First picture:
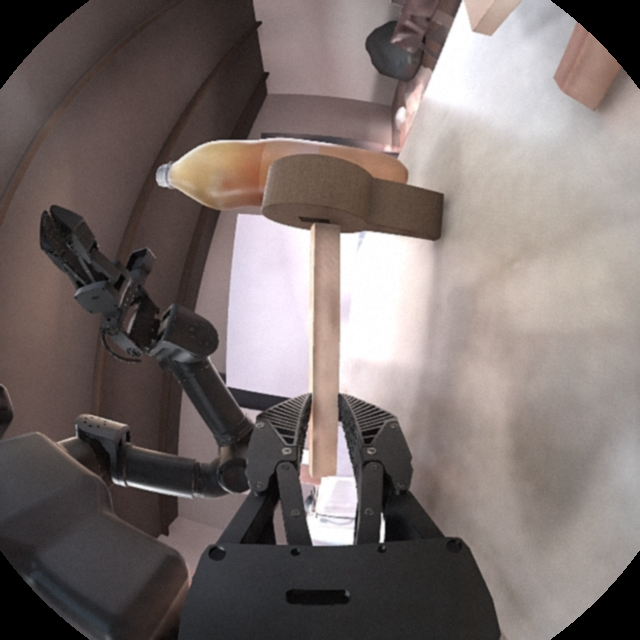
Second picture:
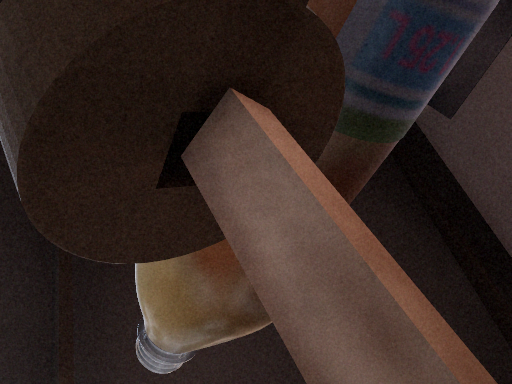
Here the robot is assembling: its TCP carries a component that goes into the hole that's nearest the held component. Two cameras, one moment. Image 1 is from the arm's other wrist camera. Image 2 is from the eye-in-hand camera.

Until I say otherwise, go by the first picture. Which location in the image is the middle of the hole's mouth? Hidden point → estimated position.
(315, 220)

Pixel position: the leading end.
(325, 226)

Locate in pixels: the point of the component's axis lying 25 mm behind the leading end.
(325, 258)

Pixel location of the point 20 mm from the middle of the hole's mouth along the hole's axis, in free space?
(311, 246)

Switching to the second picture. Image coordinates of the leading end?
(225, 132)

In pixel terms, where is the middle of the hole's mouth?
(198, 150)

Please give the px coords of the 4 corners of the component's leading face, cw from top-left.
(229, 87), (269, 109), (221, 173), (180, 156)

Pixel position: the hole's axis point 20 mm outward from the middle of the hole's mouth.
(236, 212)

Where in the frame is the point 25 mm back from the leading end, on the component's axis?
(270, 198)

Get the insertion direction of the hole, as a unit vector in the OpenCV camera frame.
[-0.45, -0.69, 0.56]

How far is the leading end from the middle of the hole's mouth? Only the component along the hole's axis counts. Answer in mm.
3 mm

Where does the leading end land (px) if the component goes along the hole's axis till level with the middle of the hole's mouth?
(219, 124)

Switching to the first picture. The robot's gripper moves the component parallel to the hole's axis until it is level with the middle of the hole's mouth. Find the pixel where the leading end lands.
(325, 222)

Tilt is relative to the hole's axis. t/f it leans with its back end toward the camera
true

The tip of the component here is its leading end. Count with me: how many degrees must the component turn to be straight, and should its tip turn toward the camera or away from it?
9 degrees, toward the camera.

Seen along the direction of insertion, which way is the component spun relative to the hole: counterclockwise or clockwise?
It's spun clockwise.

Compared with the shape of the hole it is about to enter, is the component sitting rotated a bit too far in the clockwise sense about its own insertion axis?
Yes

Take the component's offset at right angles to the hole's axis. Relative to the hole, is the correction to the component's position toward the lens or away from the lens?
Toward the lens

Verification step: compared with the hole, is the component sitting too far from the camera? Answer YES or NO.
YES

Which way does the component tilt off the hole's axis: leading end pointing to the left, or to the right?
Left

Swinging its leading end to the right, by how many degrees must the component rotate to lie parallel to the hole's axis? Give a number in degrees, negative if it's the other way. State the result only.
7

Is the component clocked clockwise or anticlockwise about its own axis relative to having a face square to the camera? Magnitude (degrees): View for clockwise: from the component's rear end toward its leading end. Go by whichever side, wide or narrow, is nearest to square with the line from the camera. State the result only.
16° clockwise

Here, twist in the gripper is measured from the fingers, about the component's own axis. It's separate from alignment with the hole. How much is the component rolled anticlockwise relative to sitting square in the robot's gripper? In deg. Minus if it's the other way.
-15
